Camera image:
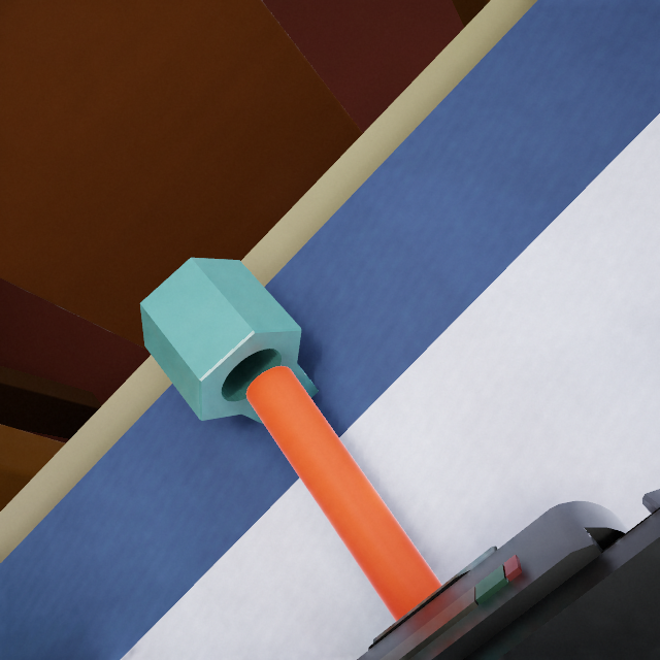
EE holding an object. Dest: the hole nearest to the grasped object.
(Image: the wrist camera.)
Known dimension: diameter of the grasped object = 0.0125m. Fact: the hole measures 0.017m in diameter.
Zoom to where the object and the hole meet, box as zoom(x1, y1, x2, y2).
zoom(180, 360, 430, 610)
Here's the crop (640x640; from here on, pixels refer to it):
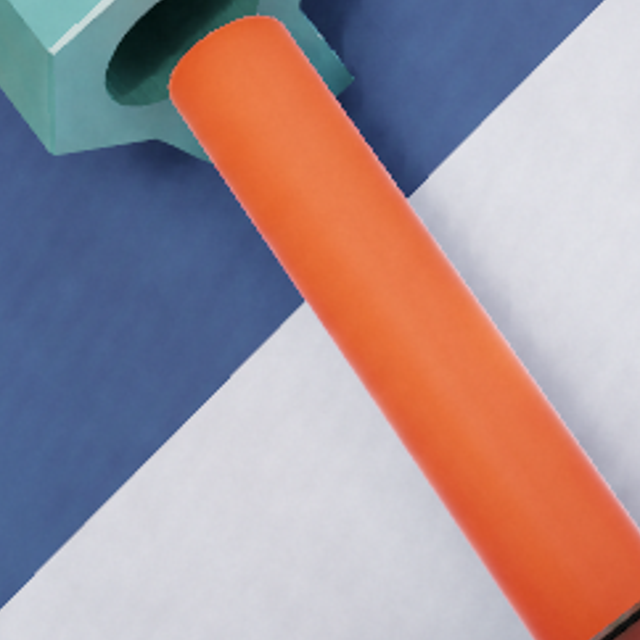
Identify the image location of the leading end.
(222, 55)
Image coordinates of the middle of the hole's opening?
(183, 40)
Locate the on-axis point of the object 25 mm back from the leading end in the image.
(367, 266)
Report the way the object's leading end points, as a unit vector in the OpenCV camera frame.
[-0.55, -0.72, 0.42]
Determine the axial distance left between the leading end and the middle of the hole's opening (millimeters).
1.8
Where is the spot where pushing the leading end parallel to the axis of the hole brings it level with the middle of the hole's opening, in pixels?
(211, 41)
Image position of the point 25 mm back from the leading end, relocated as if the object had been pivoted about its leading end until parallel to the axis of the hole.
(383, 248)
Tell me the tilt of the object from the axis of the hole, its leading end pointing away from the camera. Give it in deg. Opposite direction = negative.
-3
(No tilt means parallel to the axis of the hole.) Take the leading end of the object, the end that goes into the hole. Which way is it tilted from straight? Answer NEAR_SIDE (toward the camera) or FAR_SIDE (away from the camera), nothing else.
NEAR_SIDE
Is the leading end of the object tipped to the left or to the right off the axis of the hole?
right
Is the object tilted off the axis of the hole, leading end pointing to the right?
yes
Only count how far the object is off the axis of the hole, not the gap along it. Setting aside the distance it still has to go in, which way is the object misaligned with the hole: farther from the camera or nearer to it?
Farther
